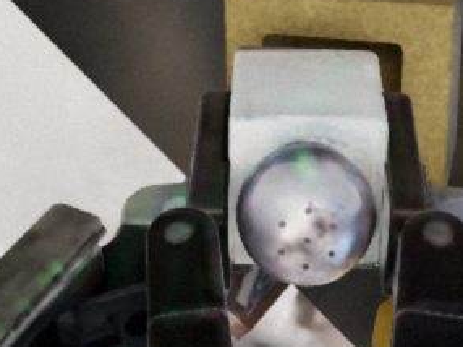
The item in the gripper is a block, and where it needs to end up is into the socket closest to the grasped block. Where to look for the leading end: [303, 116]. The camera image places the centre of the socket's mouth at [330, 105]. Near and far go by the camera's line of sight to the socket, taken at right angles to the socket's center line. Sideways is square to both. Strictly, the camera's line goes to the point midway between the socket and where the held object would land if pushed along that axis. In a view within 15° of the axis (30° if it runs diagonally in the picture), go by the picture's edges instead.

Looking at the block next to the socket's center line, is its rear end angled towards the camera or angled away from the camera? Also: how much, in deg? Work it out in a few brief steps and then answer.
Leading end at [303, 116]
50 mm back along its center line: [305, 182]
If it were straight, that would be at [246, 213]
The difference has a component of 51.0 px towards the camera
At about 4.45 px/mm, that's 51.0 / 4.45 = 11.5 mm
Its rear end leans asin(11.5 / 50) = 13° that way, so its leading end points away from the camera
=> 13° towards
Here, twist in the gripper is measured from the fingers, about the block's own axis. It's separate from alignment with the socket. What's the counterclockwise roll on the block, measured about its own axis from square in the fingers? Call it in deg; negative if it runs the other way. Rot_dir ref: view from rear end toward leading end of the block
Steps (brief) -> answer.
Across its leading end, its midline runs from [233, 113] to [373, 119]
Square in the fingers, that would run from [233, 115] to [373, 117]
So it's rolled about 2° clockwise
=> -2
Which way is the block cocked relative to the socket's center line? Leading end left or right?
left
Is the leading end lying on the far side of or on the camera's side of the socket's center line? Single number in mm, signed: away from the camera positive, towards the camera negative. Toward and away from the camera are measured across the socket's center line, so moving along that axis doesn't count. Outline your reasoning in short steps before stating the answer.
Leading end at [303, 116], socket at [330, 105]
Gap along the axis ≈ 7.4 mm
Pushed straight in, it lands at [310, 105]
Its miss has a component of 10.4 px away from the camera
Scale that way ≈ 3.6 px/mm
Offset = 10.4 / 3.6 = 2.9 mm
=> 2.9
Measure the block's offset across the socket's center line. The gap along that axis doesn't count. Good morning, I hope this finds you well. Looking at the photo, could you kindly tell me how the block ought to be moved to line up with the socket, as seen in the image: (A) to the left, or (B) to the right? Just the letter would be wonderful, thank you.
B
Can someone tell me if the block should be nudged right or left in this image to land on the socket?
It should be nudged right.
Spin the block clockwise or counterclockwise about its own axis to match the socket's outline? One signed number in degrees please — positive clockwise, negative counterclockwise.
-1
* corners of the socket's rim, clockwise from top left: [262, 33], [403, 43], [398, 176], [263, 162]
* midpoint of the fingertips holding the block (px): [304, 126]
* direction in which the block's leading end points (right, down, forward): [0.01, -0.16, 0.99]
